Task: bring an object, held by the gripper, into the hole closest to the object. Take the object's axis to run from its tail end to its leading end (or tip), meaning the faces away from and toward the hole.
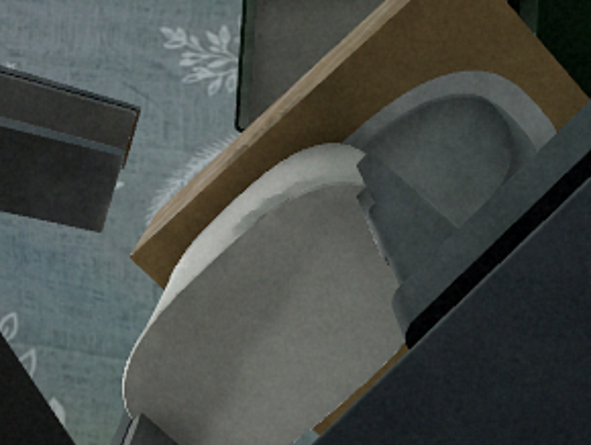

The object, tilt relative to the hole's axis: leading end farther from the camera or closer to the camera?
farther
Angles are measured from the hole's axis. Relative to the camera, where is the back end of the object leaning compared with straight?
Toward the camera
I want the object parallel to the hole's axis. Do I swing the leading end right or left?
right
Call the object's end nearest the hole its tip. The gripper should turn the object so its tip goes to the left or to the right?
So the tip goes to the right.
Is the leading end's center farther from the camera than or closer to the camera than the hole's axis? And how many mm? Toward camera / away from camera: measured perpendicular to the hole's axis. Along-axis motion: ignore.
farther, 4.5 mm
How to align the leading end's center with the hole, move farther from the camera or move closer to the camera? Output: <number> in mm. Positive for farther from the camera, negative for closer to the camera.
-4.5
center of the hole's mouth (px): (403, 218)
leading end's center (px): (282, 257)
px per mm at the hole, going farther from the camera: 3.5
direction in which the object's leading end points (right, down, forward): [0.03, -0.15, 0.99]
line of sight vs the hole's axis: 24°
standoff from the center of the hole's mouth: 4.9 mm
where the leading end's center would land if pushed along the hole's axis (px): (282, 249)
